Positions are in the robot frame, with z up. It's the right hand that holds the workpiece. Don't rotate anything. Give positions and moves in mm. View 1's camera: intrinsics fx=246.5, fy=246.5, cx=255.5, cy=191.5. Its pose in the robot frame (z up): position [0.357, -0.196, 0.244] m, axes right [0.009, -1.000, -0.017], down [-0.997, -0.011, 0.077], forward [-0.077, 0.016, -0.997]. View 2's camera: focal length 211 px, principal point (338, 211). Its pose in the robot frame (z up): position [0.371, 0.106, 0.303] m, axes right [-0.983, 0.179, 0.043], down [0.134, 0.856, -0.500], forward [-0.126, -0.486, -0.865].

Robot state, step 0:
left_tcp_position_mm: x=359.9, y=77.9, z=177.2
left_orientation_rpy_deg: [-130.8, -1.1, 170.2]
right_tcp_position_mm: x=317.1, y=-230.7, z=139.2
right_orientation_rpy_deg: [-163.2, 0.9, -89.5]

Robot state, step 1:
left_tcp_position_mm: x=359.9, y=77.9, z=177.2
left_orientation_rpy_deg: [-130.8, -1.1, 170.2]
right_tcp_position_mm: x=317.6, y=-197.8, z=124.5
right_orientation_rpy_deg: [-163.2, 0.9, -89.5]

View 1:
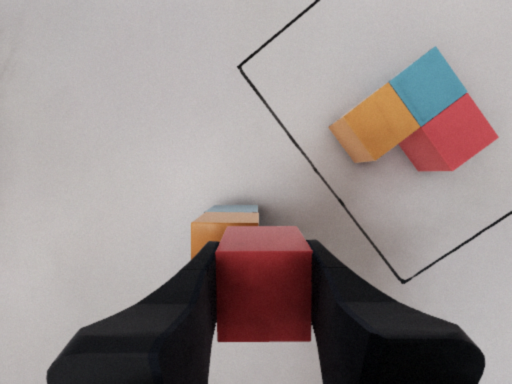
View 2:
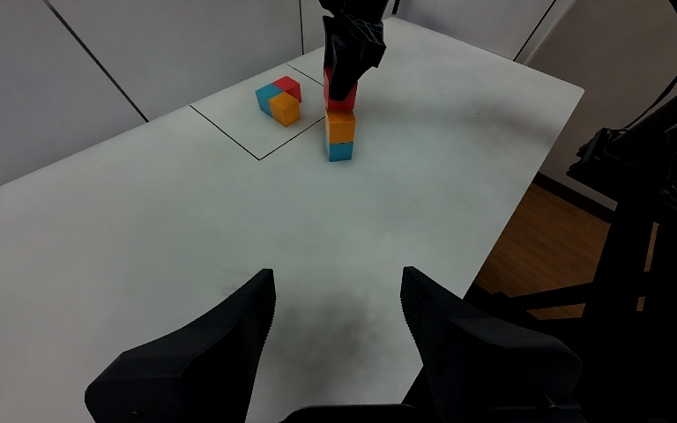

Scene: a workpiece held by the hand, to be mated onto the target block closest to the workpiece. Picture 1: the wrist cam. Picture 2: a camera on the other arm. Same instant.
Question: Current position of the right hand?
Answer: x=317.6, y=-197.8, z=124.5
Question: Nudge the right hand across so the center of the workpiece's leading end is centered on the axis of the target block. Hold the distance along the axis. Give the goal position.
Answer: x=318.2, y=-175.6, z=124.5
